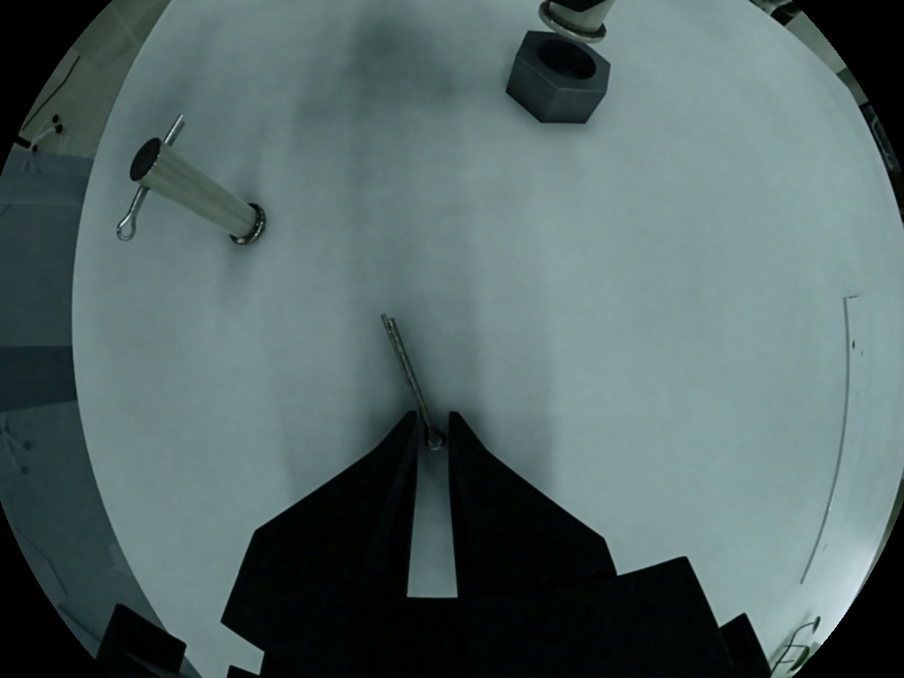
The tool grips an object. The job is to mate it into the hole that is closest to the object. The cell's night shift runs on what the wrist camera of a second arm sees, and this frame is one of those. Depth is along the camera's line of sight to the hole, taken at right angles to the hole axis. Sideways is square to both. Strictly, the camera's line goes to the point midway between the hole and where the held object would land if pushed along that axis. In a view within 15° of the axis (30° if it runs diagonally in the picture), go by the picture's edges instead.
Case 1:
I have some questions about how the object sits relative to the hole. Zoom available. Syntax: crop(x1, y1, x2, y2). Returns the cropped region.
crop(450, 0, 620, 170)
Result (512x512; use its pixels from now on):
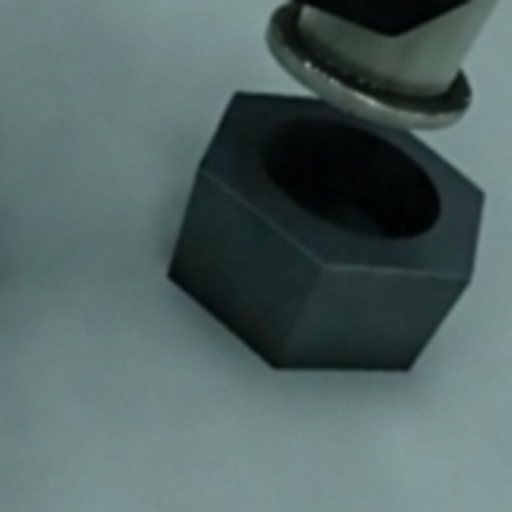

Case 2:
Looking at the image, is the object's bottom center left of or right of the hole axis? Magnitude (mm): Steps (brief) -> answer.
Bottom at (366, 68), hole at (352, 174)
Gap along the axis ≈ 20.6 mm
Pushed straight in, it lands at (320, 173)
Its miss has a component of 29.5 px left
Scale that way ≈ 7.32 px/mm
Offset = 29.5 / 7.32 = 4.0 mm
So: Left, 4.0 mm

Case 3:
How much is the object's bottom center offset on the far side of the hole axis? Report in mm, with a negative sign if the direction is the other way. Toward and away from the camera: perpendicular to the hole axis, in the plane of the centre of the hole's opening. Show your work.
Bottom at (366, 68), hole at (352, 174)
Gap along the axis ≈ 20.6 mm
Pushed straight in, it lands at (320, 173)
Its miss has a component of 11.2 px towards the camera
Scale that way ≈ 3.74 px/mm
Offset = 11.2 / 3.74 = 3.0 mm
So: -3.0

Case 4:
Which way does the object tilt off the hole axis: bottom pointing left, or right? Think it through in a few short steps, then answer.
Bottom at (366, 68)
10 mm back along its center line: (393, 13)
If it were straight, that would be at (391, 12)
The difference has a component of 2.6 px right
At about 8.73 px/mm, that's 2.6 / 8.73 = 0.3 mm
Its upper end leans asin(0.3 / 10) = 2° that way, so its bottom points left
So: Left

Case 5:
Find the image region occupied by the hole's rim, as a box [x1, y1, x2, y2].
[259, 118, 440, 238]

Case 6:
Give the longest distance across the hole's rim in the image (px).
194 px

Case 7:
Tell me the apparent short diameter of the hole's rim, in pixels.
99 px

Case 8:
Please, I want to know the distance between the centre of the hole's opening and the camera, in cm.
15.9 cm
